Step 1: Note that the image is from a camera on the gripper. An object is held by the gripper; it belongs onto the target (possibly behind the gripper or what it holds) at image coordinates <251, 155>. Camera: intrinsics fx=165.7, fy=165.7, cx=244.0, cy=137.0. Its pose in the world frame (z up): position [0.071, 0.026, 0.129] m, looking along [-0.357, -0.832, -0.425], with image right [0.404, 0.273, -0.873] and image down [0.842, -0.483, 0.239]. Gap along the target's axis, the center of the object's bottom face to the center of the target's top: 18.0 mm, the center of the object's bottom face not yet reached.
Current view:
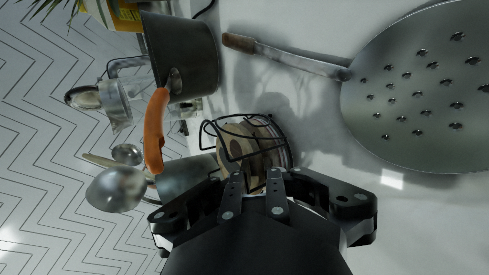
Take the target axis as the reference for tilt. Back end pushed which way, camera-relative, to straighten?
Away from the camera.
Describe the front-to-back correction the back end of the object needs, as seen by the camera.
Leaning away from the camera
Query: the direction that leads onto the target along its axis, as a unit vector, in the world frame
[0.00, 0.00, -1.00]
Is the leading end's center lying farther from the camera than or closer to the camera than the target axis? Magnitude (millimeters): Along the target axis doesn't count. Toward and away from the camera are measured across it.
Hard to tell from this view: probably between 9 mm closer and 5 mm farther. A closer look or another angle would help.
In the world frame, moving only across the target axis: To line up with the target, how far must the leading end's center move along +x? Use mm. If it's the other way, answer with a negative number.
-1
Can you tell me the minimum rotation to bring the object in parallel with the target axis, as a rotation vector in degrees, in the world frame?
[9, -2, 0]
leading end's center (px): (239, 160)
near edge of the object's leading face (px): (261, 152)
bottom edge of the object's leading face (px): (251, 197)
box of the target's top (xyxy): [235, 120, 273, 190]
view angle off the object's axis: 60°
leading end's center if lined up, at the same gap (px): (239, 159)
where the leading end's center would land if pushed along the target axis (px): (251, 156)
